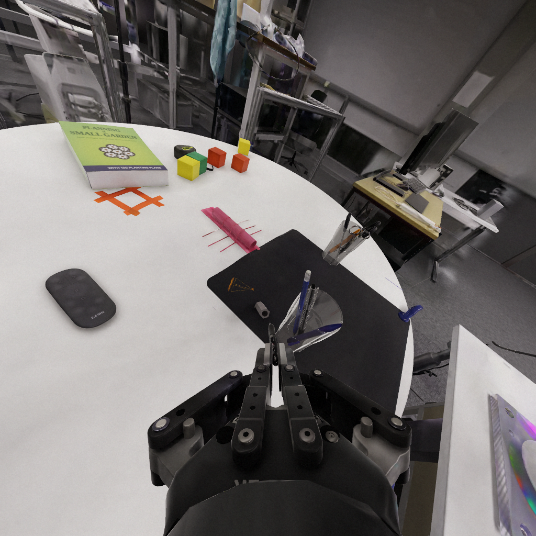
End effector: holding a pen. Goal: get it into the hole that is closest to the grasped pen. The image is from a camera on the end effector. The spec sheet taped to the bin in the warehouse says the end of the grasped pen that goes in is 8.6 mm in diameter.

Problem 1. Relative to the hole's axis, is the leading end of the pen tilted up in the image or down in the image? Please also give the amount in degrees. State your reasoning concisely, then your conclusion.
Leading end at (270, 322)
50 mm back along its center line: (271, 332)
If it were straight, that would be at (279, 334)
The difference has a component of 2.2 px up in the image
At about 0.75 px/mm, that's 2.2 / 0.75 = 2.9 mm
Its tail end leans asin(2.9 / 50) = 3° that way, so its leading end points down in the image
Final answer: 3° down
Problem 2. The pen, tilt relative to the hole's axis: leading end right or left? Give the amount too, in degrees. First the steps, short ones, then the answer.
Leading end at (270, 322)
50 mm back along its center line: (271, 332)
If it were straight, that would be at (279, 334)
The difference has a component of 6.9 px left
At about 0.75 px/mm, that's 6.9 / 0.75 = 9.2 mm
Its tail end leans asin(9.2 / 50) = 11° that way, so its leading end points right
Final answer: 11° right
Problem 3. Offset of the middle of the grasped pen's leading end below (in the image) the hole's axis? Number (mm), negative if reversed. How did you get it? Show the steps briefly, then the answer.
Leading end at (270, 322), hole at (264, 313)
Gap along the axis ≈ 40.2 mm
Pushed straight in, it lands at (265, 314)
Its miss has a component of 1.4 px down in the image
Scale that way ≈ 0.56 px/mm
Offset = 1.4 / 0.56 = 2.5 mm
Final answer: 2.5
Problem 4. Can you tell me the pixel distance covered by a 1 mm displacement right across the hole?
0.6
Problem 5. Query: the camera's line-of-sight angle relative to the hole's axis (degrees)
19
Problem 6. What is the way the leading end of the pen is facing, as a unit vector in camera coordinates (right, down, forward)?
[-0.02, 0.01, 1.00]
